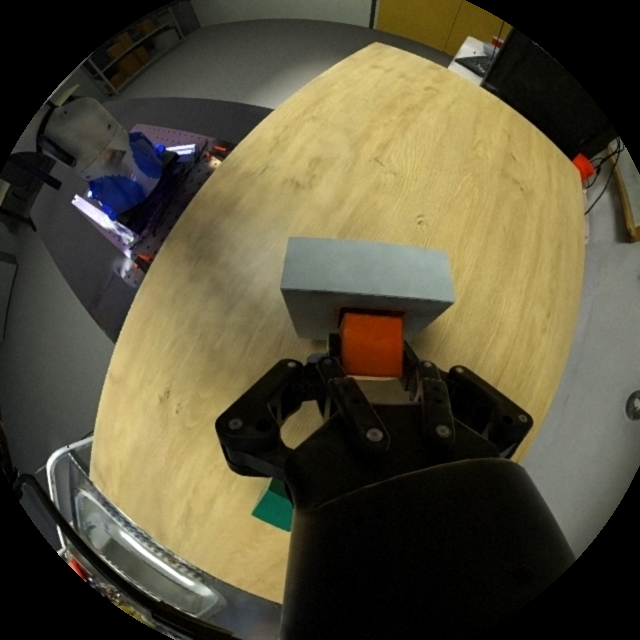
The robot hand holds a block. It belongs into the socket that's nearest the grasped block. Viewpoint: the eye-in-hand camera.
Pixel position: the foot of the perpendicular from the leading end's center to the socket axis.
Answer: (368, 322)
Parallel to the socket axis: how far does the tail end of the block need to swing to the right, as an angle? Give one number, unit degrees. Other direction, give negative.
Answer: 1.2
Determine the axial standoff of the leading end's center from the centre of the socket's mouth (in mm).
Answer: 1.3
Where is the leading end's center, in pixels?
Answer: (368, 322)
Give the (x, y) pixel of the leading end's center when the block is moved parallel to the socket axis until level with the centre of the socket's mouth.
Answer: (368, 320)
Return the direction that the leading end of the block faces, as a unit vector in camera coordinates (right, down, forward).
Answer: [0.09, -0.96, 0.28]
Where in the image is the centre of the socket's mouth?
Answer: (368, 320)
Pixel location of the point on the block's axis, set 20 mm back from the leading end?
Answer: (367, 350)
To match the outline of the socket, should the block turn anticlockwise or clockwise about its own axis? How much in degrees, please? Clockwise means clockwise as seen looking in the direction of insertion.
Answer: 2.1° anticlockwise
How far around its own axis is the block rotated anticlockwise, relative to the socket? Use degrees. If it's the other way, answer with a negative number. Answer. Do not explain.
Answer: -2.1
